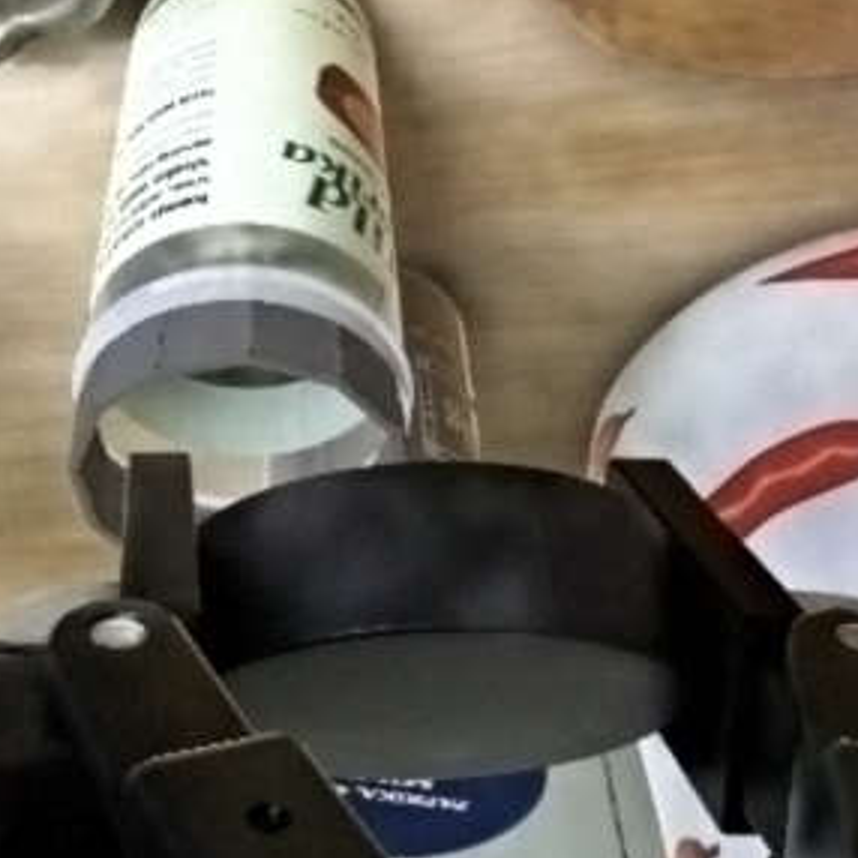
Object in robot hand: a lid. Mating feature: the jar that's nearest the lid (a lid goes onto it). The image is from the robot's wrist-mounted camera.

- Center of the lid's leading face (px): (413, 564)
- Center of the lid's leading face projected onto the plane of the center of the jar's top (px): (394, 374)

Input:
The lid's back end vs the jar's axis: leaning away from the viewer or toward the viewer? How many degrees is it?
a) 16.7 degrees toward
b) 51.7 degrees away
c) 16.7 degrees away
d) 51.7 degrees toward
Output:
c
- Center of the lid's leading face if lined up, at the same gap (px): (234, 670)

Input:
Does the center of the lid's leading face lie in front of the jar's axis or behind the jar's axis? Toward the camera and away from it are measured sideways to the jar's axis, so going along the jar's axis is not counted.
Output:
In front
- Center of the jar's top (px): (239, 481)
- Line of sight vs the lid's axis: 69.2 degrees
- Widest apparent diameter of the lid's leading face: 489 px
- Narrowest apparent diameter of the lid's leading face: 184 px
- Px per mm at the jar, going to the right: 7.6
